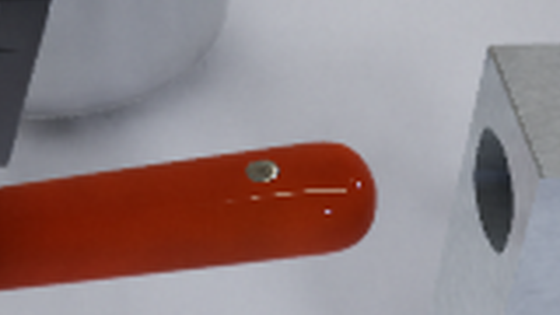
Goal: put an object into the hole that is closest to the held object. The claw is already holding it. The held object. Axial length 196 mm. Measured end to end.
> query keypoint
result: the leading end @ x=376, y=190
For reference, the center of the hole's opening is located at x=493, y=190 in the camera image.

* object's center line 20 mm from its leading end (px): x=241, y=208
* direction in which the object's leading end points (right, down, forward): [0.99, -0.14, 0.05]
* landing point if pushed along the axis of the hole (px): x=490, y=187
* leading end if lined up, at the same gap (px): x=377, y=193
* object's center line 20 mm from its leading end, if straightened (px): x=241, y=194

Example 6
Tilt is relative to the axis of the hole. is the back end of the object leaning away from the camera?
yes

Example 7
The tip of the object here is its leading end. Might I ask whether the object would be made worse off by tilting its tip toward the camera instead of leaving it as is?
Yes

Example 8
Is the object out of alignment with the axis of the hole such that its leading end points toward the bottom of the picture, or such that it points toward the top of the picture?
up

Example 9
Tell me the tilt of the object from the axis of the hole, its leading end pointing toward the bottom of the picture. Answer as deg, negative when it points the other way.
-6
